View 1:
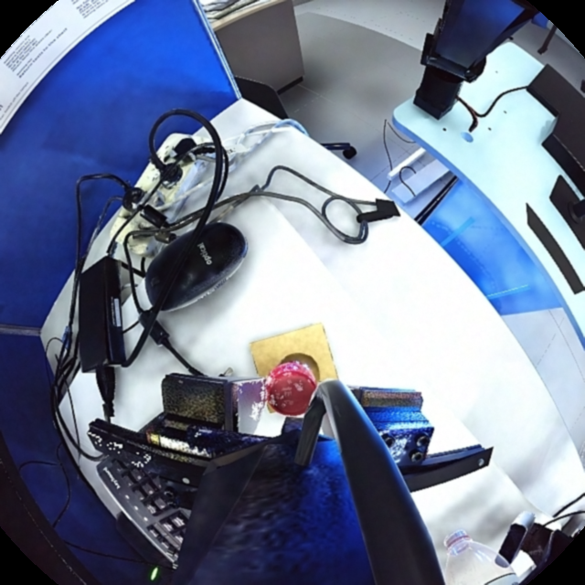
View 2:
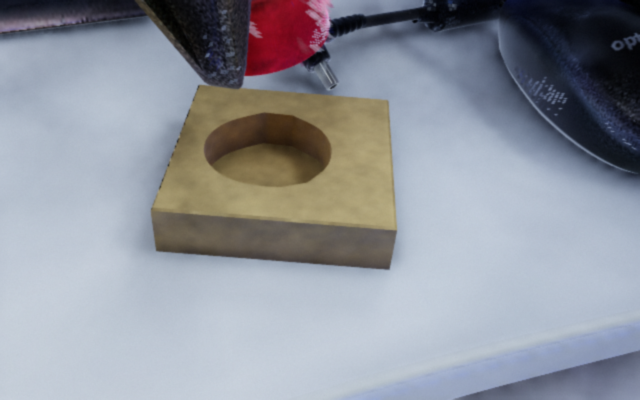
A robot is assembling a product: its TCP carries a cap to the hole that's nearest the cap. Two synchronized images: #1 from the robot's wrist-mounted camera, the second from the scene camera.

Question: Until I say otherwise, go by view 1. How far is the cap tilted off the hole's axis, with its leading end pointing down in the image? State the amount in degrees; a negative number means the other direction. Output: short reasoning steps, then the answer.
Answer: Leading end at [291, 382]
10 mm back along its center line: [290, 388]
If it were straight, that would be at [288, 385]
The difference has a component of 2.9 px down in the image
At about 1.53 px/mm, that's 2.9 / 1.53 = 1.9 mm
Its back end leans asin(1.9 / 10) = 11° that way, so its leading end points up in the image
Answer: -11
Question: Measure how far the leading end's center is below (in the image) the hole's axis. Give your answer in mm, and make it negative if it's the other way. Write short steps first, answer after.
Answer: Leading end at [291, 382], hole at [297, 374]
Gap along the axis ≈ 31.6 mm
Pushed straight in, it lands at [297, 375]
Its miss has a component of 0.3 px down in the image
Scale that way ≈ 1.24 px/mm
Offset = 0.3 / 1.24 = 0.2 mm
Answer: +0.2
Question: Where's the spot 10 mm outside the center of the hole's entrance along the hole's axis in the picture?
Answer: [296, 376]
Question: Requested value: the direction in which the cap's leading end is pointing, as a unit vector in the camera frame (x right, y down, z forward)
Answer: [0.00, -0.04, 1.00]
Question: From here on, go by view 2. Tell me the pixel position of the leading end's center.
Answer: [271, 42]
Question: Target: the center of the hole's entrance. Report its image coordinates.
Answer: [269, 147]
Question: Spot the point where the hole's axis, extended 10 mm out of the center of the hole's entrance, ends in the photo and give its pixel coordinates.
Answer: [270, 117]
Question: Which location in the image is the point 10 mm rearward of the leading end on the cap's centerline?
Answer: [262, 5]
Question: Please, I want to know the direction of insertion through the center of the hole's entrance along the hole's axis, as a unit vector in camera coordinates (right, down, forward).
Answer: [-0.06, 0.76, 0.64]
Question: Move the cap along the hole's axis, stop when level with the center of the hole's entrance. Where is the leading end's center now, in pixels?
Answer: [269, 146]
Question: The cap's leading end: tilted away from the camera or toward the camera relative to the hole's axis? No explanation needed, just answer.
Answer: away
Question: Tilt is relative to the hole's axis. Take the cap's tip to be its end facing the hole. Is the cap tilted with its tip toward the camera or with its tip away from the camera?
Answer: It's tilted 4° with its tip away from the camera.
